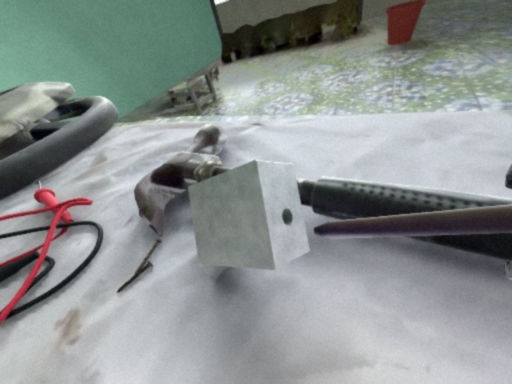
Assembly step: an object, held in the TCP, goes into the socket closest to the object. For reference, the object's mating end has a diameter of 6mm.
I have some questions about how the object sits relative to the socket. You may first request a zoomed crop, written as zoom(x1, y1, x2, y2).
zoom(270, 160, 420, 310)
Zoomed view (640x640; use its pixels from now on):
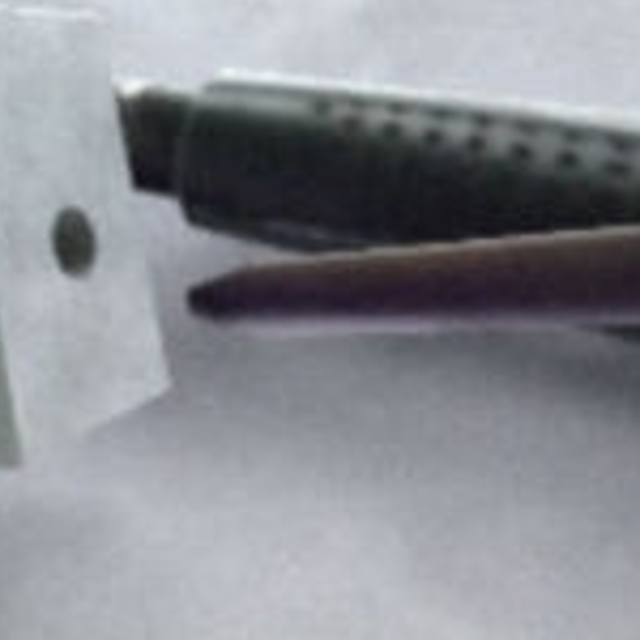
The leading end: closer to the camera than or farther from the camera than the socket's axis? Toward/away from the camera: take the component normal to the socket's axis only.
Farther
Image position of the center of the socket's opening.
(74, 242)
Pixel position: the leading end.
(195, 302)
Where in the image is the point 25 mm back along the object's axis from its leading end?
(535, 281)
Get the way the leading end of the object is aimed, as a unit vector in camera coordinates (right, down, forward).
[-0.72, 0.18, 0.67]
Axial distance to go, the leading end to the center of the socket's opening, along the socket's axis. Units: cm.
0.87 cm
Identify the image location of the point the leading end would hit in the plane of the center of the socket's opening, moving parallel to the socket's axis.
(109, 308)
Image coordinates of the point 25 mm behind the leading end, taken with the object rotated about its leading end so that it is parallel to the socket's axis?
(535, 279)
